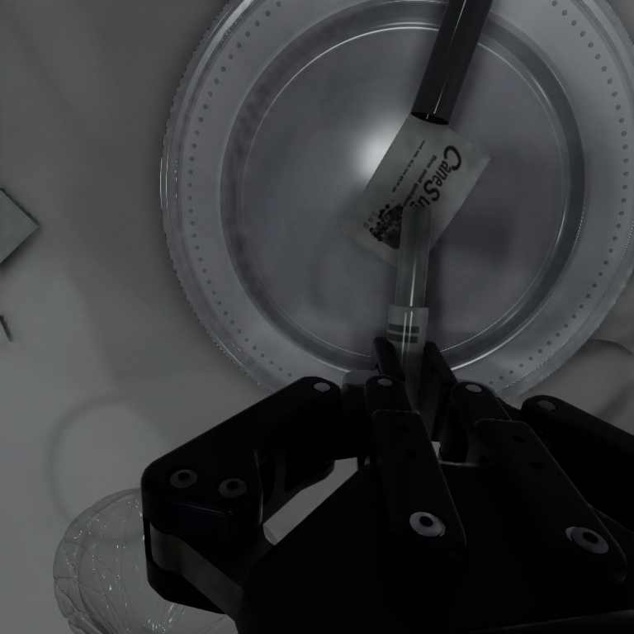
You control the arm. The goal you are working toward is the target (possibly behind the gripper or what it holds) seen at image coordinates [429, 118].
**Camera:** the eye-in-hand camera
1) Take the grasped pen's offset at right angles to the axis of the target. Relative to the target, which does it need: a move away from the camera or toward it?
away

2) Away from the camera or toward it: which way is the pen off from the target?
toward

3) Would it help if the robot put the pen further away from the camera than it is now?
Yes

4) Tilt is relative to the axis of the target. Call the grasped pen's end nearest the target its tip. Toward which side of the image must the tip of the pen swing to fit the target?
Right

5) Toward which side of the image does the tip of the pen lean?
Left

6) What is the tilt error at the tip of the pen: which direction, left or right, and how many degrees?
Left, 15°

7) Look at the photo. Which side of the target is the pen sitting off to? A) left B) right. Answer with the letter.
B

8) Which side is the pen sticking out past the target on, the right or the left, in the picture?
right

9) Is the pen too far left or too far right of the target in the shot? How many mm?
Right, 7.0 mm

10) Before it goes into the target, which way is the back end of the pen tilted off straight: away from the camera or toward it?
The back end is tilted 10° toward the camera.

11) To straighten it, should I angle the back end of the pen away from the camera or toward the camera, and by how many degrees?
Away from the camera, 10 degrees

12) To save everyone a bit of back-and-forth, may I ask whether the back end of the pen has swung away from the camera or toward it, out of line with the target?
Toward
